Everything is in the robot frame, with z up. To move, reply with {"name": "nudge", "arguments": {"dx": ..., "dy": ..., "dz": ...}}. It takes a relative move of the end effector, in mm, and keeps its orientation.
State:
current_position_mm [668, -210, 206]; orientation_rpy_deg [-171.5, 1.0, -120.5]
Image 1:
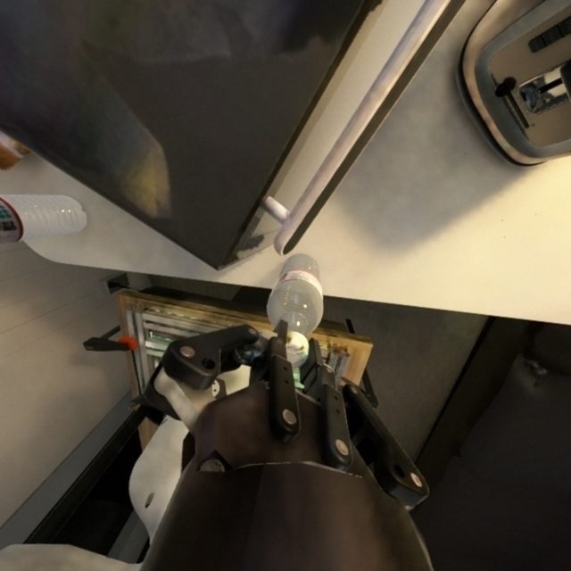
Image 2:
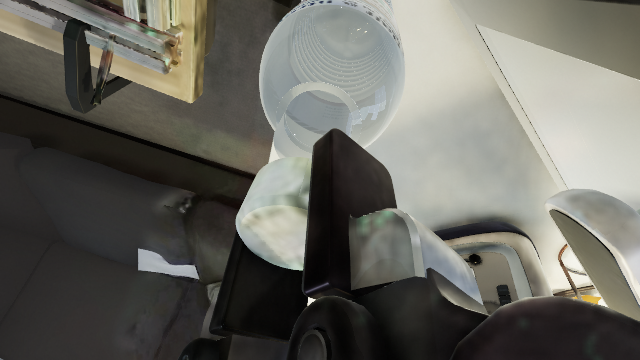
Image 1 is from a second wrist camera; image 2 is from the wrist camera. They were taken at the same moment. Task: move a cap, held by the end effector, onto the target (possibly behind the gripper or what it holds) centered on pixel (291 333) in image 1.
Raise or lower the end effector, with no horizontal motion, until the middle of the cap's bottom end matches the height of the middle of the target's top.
{"name": "nudge", "arguments": {"dx": 0, "dy": 0, "dz": -19}}
